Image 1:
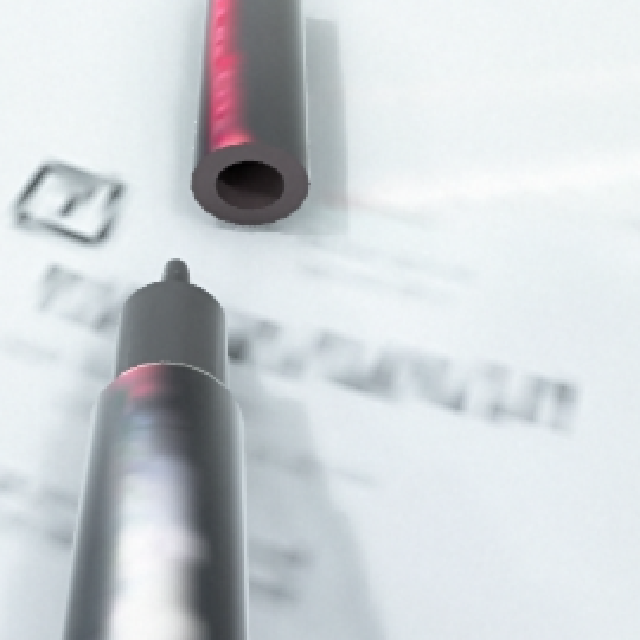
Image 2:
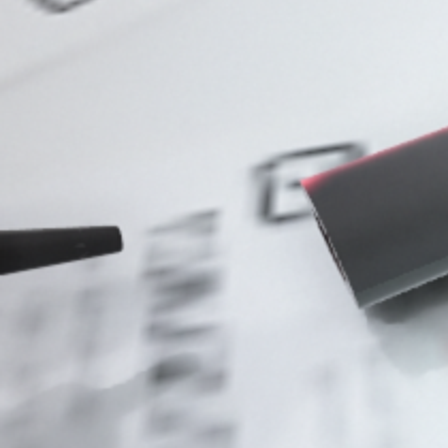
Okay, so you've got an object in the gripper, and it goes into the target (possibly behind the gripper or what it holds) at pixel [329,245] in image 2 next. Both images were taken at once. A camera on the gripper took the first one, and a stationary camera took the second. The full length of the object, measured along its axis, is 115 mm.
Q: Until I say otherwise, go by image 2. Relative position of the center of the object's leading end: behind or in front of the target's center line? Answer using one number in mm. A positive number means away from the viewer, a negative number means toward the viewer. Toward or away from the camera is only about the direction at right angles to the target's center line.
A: 4.4
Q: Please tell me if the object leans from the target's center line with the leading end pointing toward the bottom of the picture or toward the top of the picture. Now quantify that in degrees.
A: Down, 14°
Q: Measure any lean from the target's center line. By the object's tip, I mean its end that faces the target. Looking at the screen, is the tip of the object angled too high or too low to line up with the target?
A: Too low
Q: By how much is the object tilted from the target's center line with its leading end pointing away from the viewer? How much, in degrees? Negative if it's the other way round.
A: 12
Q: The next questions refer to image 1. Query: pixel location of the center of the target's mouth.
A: (249, 185)
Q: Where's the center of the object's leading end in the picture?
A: (176, 267)
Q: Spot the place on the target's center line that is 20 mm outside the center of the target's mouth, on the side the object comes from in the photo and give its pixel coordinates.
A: (247, 305)
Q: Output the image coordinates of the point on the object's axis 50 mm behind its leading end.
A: (158, 572)
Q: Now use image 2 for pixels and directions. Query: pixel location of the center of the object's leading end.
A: (121, 238)
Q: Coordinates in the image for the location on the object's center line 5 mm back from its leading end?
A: (66, 245)
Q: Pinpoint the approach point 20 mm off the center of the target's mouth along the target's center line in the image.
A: (138, 320)
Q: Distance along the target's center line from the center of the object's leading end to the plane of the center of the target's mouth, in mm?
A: 18.4 mm
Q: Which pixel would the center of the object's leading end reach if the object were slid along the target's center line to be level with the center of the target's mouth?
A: (295, 174)
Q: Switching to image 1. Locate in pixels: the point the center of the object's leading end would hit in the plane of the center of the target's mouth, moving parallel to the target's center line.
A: (184, 157)
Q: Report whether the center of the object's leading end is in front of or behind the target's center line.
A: In front
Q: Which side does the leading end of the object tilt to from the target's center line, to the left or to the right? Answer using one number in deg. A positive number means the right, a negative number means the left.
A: -1
